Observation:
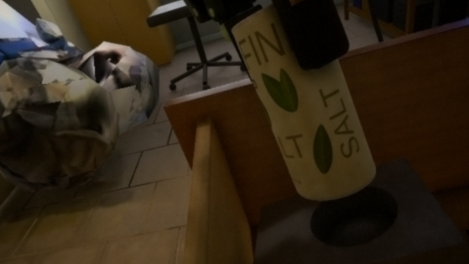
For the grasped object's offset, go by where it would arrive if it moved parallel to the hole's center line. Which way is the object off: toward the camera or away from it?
Away from the camera, 2.7 mm.
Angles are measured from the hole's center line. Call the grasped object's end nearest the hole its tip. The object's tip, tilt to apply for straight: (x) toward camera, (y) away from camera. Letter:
y
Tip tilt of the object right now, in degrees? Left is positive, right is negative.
+6°
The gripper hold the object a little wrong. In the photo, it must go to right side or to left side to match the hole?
Left side
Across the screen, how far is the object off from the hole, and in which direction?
0.9 mm to the right
